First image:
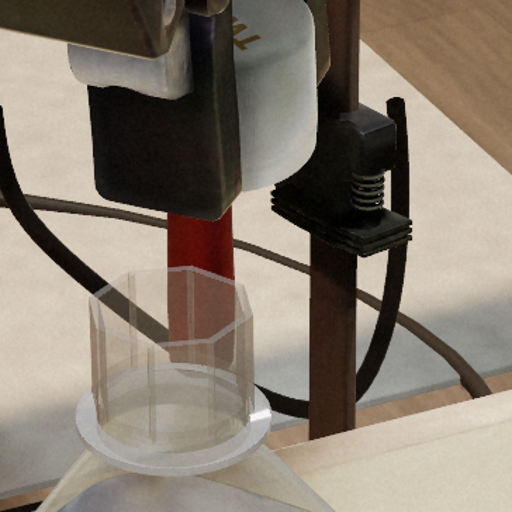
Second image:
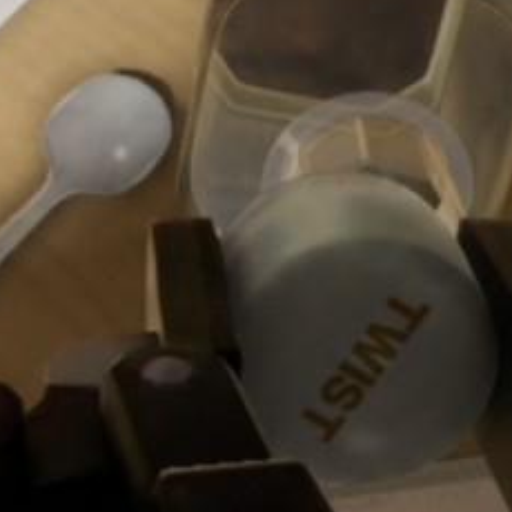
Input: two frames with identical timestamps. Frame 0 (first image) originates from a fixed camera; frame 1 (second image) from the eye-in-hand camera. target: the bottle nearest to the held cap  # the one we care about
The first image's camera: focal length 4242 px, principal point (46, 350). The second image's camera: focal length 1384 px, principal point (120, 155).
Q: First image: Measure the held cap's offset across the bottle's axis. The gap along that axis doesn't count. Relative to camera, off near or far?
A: Far

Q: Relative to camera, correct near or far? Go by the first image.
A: Near

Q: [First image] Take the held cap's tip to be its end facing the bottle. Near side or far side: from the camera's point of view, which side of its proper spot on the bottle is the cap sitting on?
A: Far side

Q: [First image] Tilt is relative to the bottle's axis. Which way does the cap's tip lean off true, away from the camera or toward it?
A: Away

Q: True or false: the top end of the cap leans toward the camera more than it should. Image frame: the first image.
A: True

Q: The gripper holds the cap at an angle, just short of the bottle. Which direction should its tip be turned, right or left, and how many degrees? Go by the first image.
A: Right, 2 degrees

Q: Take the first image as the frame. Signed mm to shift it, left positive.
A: 7.6 mm

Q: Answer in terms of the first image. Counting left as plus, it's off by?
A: -7.6 mm

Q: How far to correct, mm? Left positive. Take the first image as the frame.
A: 7.6 mm
